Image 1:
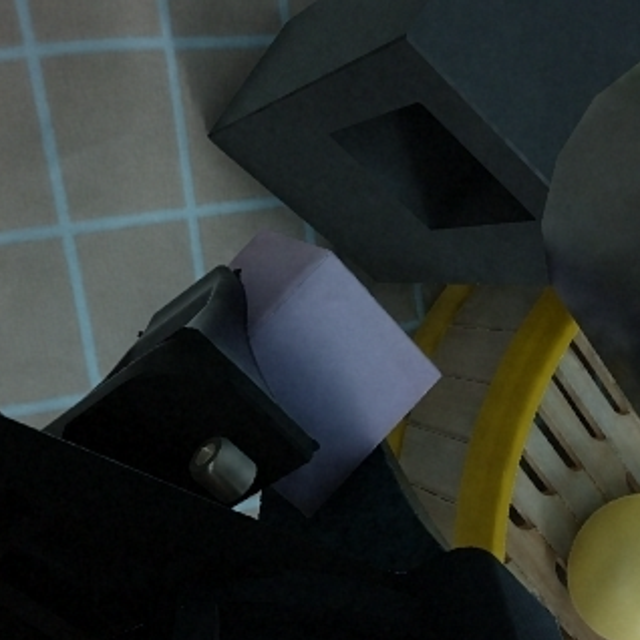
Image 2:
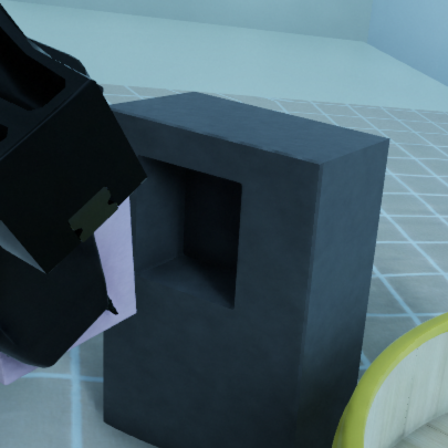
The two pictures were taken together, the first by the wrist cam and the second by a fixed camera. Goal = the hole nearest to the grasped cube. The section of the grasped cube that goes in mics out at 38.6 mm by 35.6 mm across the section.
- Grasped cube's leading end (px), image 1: (349, 295)
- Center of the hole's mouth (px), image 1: (425, 174)
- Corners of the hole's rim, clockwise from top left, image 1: (326, 134), (419, 101), (538, 220), (430, 230)
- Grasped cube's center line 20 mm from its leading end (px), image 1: (283, 365)
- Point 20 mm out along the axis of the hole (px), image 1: (378, 246)
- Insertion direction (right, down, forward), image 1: [0.54, -0.83, 0.12]
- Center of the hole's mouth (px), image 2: (186, 232)
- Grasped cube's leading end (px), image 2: (85, 226)
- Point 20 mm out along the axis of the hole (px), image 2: (140, 250)
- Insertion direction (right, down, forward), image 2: [0.37, -0.29, 0.88]
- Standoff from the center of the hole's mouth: 36.0 mm
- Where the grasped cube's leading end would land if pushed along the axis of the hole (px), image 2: (175, 196)
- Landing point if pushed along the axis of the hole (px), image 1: (439, 156)
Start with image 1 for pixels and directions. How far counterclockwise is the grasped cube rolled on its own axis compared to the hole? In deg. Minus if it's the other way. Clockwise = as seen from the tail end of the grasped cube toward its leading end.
-4
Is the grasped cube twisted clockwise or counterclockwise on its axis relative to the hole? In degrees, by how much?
Clockwise, 4°
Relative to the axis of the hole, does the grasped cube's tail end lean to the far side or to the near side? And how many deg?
Far side, 4°
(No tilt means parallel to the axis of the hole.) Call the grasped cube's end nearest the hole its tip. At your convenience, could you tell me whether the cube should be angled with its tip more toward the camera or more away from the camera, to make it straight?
Away
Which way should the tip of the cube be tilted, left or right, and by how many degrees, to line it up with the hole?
Left, 9 degrees
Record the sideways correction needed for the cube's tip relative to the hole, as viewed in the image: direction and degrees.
Left, 9°
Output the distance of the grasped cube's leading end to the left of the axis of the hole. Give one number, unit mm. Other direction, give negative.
-0.4
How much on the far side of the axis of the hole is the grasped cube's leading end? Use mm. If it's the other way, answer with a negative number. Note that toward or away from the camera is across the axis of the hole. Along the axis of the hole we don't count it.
-11.2
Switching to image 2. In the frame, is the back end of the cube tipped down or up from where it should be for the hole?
down
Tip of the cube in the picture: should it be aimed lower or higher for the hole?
lower
